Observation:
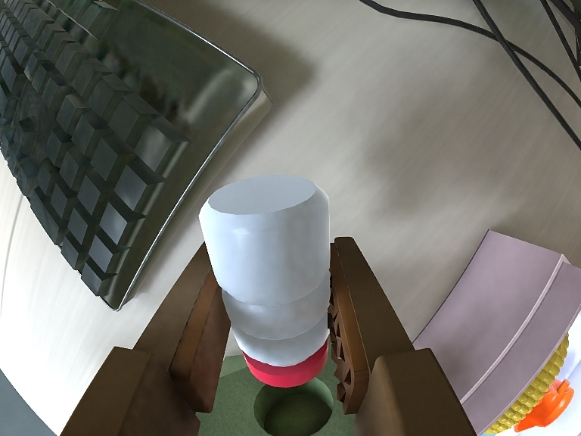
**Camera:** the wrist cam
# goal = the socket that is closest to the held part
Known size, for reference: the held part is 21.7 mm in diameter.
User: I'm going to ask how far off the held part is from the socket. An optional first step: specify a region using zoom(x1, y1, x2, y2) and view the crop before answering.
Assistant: zoom(120, 106, 450, 436)
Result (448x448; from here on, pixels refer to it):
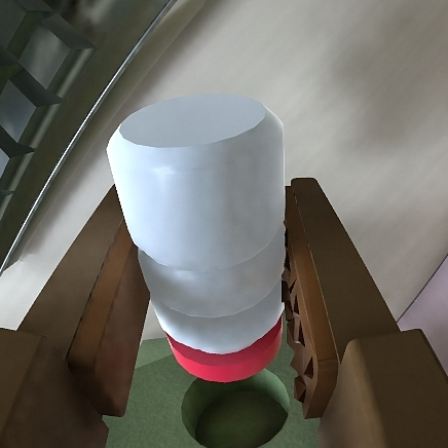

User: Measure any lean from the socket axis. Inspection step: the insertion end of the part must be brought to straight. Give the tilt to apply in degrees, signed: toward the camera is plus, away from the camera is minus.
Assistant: 3°

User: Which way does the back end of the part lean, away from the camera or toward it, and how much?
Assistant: Toward the camera, 3 degrees.

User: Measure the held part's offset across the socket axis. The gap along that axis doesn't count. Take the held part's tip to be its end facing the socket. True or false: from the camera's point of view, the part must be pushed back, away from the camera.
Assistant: False

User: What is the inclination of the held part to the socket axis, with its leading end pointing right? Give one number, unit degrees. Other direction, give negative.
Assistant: -2

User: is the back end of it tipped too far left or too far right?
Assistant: right

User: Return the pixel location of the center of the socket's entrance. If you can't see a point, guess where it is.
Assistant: [234, 405]

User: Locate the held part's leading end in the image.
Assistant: [226, 337]

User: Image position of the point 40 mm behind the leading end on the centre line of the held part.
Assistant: [196, 145]

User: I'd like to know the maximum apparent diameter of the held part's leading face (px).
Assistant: 111 px

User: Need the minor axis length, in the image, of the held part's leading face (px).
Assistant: 86 px

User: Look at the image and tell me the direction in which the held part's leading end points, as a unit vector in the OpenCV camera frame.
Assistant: [0.09, 0.90, 0.43]

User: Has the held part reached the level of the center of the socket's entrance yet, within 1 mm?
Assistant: No

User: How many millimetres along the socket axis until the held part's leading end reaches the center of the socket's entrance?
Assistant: 18.7 mm

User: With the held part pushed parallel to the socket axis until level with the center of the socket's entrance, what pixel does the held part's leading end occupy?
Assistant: [239, 385]

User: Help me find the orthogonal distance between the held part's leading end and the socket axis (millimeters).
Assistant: 5.4 mm

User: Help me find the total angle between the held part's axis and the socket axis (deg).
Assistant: 4°
